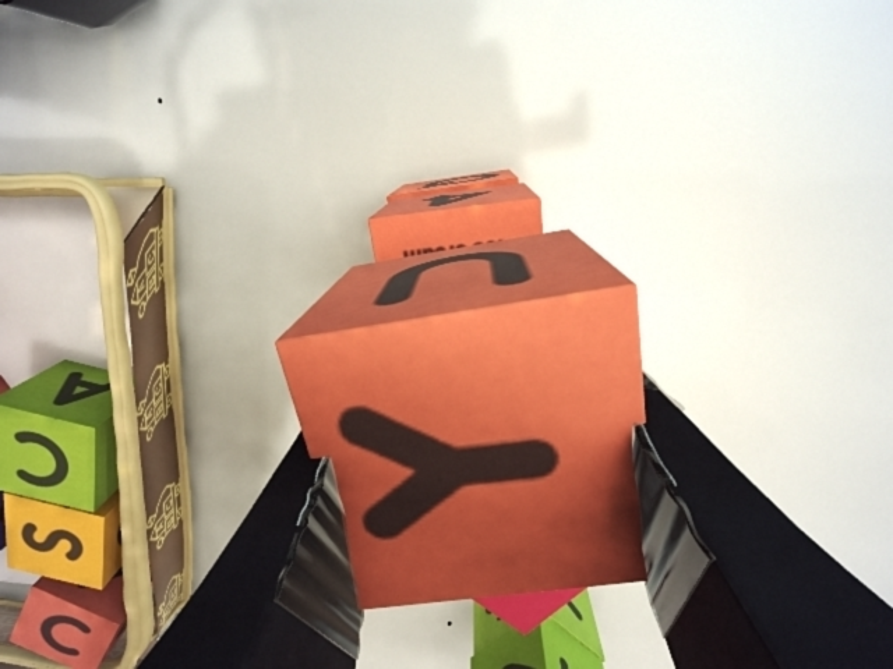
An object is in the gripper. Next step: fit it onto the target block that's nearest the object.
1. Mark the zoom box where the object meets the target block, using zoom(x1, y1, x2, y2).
zoom(270, 130, 700, 560)
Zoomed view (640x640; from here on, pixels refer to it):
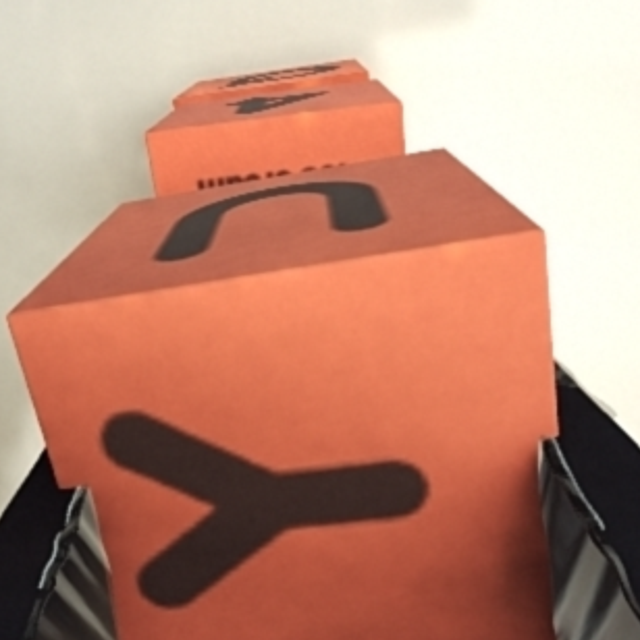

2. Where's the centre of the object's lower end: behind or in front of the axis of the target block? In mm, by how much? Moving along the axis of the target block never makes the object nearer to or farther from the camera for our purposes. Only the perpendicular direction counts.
4.0 mm behind

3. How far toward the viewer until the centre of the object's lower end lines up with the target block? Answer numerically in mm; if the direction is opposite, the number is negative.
4.0

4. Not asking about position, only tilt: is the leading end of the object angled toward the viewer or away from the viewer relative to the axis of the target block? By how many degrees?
1 deg away

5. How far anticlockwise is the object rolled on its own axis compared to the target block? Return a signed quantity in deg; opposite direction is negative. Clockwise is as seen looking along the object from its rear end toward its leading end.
3

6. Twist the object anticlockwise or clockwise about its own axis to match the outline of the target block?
Clockwise

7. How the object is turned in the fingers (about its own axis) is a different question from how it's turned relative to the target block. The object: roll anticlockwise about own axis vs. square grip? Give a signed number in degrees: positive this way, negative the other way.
1
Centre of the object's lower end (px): [305, 326]
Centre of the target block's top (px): [286, 241]
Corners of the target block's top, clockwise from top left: [142, 131], [404, 98], [418, 342], [184, 364]
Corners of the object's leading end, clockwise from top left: [120, 202], [445, 146], [476, 440], [188, 478]
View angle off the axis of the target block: 16 deg
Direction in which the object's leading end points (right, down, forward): [0.05, -0.34, 0.94]
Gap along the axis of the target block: 34.8 mm
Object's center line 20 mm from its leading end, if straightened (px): [306, 383]
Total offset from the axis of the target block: 5.6 mm
